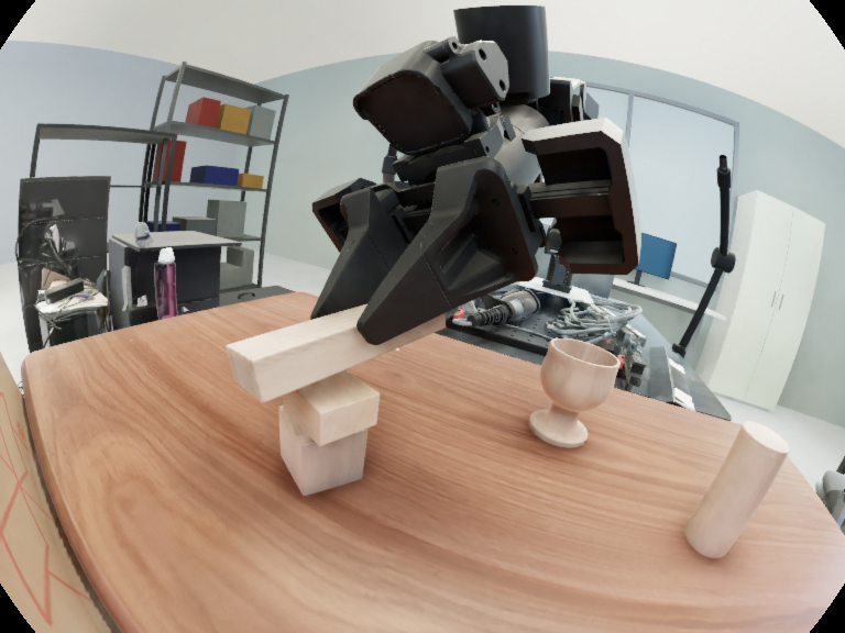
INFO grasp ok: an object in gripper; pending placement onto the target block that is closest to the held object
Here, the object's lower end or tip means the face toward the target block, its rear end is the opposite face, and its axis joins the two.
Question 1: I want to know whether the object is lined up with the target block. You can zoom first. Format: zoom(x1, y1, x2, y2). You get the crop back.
zoom(180, 230, 550, 600)
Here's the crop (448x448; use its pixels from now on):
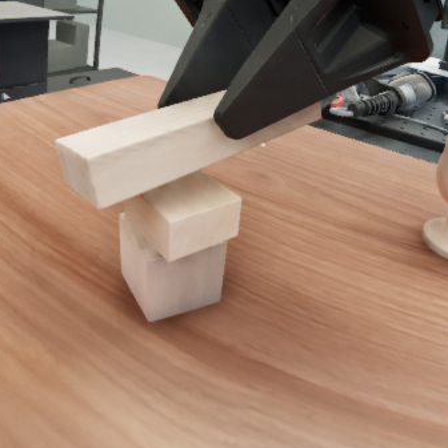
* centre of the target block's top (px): (181, 188)
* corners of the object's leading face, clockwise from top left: (65, 184), (268, 112), (322, 118), (99, 211)
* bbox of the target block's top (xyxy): [121, 162, 244, 222]
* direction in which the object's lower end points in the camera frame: [0.10, 0.97, 0.23]
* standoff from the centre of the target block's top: 11 mm
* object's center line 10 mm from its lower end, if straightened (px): (207, 121)
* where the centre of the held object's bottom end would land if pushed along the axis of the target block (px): (201, 179)
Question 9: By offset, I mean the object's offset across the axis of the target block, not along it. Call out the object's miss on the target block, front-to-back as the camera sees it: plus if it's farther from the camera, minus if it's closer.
+7 mm
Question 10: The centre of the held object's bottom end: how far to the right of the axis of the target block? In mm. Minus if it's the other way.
6
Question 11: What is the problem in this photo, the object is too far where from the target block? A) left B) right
B
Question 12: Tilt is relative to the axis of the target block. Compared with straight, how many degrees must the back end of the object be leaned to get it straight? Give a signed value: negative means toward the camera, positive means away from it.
-6°
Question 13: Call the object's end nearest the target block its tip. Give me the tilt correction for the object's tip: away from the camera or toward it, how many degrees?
Away from the camera, 6°
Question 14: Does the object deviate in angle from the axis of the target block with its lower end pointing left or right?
right
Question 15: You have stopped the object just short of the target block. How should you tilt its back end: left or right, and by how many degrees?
Right, 15°
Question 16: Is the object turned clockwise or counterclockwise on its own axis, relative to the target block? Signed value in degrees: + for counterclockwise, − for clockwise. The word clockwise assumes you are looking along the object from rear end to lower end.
0
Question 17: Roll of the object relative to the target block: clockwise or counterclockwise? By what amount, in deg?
0°
